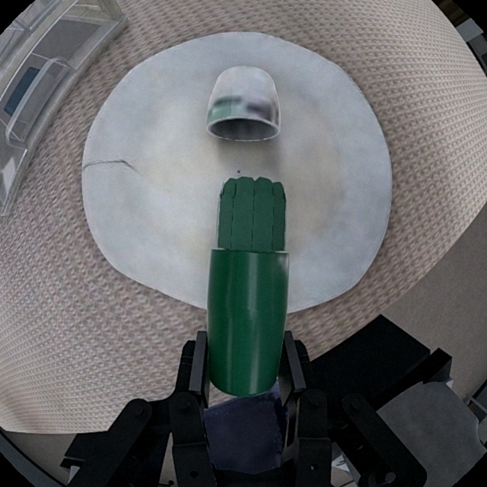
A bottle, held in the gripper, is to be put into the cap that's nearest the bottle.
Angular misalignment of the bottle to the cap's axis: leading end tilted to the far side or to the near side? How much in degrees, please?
far side, 10°
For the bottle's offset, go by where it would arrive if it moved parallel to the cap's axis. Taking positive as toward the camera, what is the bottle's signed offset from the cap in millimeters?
+7 mm
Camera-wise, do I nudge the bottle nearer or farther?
farther
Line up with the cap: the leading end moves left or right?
left
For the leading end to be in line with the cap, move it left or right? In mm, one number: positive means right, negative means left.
-6
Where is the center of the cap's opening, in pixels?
x=242, y=130
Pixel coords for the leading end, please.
x=253, y=185
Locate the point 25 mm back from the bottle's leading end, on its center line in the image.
x=251, y=236
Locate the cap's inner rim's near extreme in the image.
x=242, y=118
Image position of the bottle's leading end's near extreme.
x=255, y=175
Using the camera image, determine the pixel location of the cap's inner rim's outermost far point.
x=243, y=140
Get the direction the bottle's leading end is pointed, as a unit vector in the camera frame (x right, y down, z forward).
[0.05, -1.00, 0.00]
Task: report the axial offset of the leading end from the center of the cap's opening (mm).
30 mm
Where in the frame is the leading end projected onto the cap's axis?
x=240, y=185
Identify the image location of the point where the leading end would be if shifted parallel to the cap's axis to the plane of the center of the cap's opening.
x=255, y=127
